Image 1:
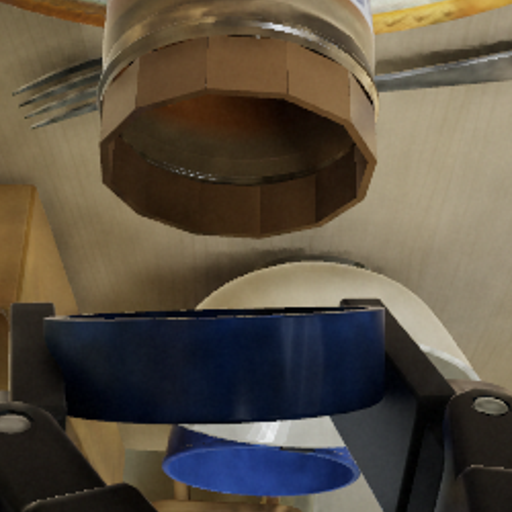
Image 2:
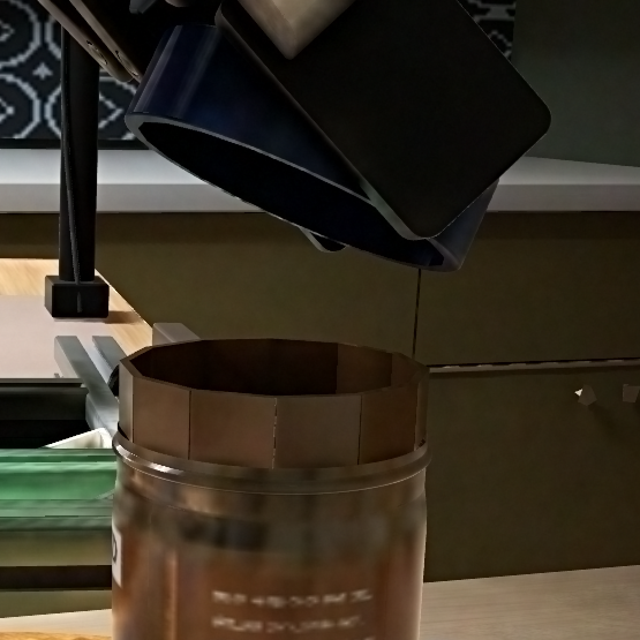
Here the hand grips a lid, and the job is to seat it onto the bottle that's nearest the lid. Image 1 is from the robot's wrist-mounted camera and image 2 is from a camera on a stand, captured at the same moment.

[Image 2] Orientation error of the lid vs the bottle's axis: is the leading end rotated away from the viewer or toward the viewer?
toward
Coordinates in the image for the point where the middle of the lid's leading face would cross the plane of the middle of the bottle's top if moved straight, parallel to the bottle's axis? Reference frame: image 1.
[220, 173]
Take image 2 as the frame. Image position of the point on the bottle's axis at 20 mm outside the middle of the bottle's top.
[280, 223]
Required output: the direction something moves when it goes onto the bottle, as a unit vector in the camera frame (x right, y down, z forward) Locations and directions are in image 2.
[-0.02, 0.97, 0.25]
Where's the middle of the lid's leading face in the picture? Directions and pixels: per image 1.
[214, 312]
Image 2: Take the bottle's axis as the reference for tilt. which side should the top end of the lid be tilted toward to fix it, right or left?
left
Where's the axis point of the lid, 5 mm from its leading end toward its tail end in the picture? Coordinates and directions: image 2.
[304, 163]
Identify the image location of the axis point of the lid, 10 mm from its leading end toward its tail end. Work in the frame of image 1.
[215, 380]
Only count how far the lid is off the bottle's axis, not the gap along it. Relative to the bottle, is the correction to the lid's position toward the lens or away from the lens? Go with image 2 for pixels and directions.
Away from the lens
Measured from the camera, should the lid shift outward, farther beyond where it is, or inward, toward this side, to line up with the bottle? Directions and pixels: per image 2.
Outward
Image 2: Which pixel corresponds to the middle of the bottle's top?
[273, 362]
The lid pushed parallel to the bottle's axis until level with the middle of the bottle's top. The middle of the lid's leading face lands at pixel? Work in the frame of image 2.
[281, 365]
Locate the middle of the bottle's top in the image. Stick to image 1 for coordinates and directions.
[236, 173]
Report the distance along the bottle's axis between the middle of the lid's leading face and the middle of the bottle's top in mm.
24 mm
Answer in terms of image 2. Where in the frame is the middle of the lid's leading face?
[289, 196]
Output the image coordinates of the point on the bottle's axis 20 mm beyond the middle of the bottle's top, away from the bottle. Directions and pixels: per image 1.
[231, 288]
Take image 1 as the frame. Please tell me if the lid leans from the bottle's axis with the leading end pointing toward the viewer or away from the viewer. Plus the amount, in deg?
toward, 25°
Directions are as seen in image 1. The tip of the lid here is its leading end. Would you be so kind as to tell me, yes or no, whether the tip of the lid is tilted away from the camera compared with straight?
No
